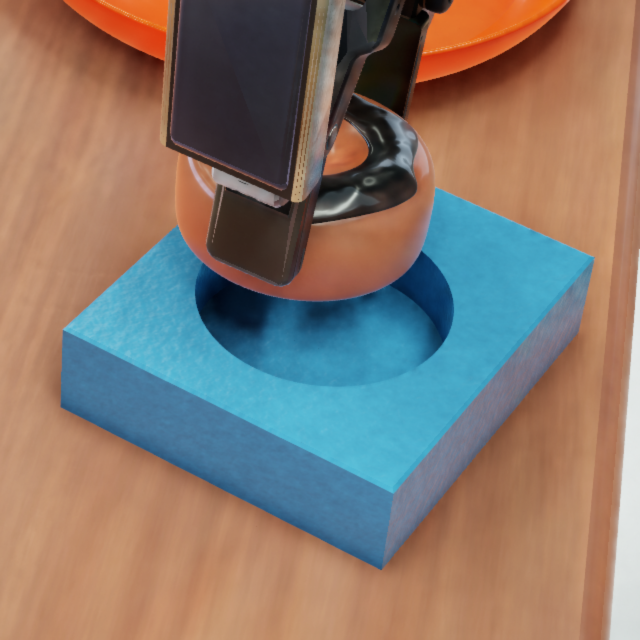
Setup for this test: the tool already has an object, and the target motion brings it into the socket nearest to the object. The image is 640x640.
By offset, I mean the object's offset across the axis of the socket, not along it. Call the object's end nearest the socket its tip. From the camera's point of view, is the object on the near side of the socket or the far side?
The far side.
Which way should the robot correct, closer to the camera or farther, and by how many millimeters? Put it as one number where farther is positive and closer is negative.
-11 mm
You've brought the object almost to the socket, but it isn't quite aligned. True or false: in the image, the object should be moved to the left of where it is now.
False
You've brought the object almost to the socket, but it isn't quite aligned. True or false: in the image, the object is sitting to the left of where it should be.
True
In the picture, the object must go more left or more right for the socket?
More right
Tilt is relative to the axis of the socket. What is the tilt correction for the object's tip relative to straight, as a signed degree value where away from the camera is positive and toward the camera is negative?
+3°
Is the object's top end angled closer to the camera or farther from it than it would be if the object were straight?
It's angled farther from the camera.
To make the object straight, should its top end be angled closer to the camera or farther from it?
It should be angled closer to the camera.
